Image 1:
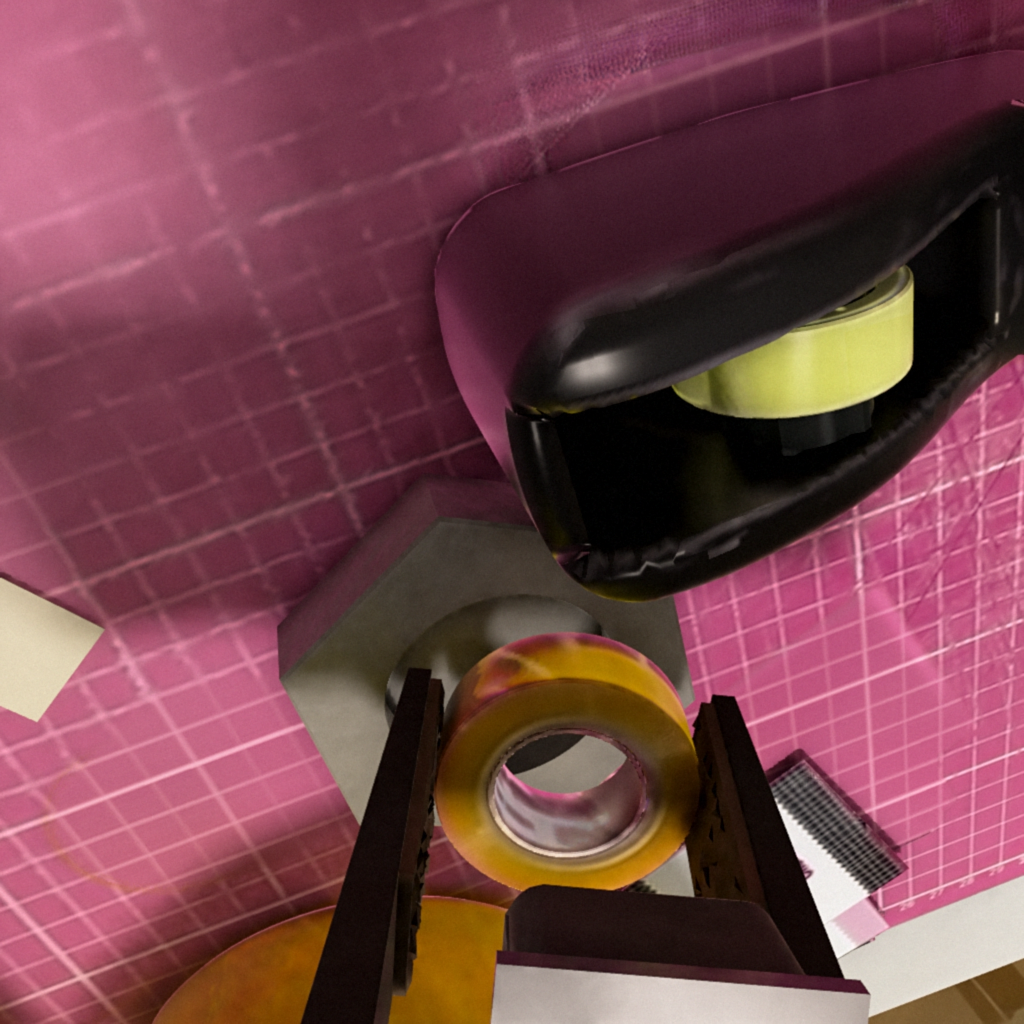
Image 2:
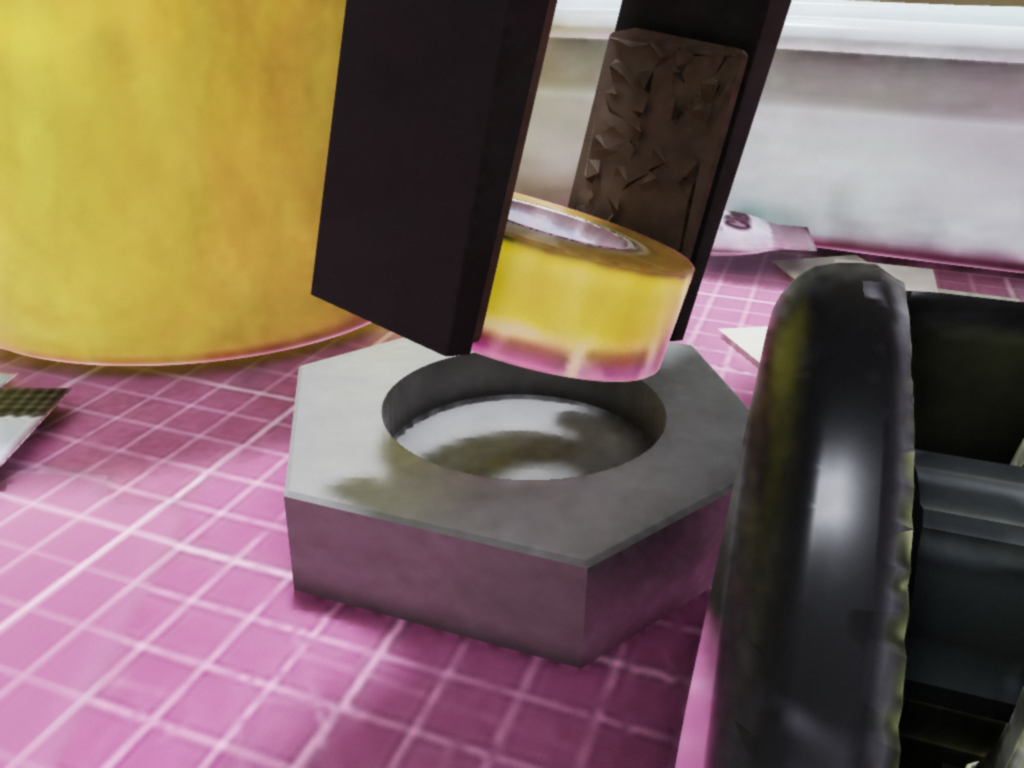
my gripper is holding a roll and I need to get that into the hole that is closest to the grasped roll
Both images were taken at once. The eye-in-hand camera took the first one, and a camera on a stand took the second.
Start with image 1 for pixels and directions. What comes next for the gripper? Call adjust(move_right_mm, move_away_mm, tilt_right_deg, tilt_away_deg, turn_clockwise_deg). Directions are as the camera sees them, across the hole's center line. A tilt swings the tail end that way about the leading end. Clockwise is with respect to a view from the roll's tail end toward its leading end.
adjust(-7.7, 1.1, 11, 12, 0)
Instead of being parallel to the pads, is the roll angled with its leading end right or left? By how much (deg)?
0°
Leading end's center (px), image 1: x=563, y=738
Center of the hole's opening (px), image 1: x=503, y=692
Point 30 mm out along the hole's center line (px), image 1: x=542, y=806
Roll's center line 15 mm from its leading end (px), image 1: x=567, y=791
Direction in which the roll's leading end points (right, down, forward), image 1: [0.01, -0.38, 0.92]
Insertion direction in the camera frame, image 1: [-0.23, -0.50, 0.83]
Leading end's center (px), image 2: x=516, y=321
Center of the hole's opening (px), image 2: x=523, y=405
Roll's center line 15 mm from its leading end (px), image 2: x=545, y=225
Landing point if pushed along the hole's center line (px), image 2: x=514, y=426
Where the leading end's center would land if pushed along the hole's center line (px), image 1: x=538, y=674
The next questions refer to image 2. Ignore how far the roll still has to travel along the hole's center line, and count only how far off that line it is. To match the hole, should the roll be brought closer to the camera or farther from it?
Farther
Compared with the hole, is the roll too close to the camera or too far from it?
Too close
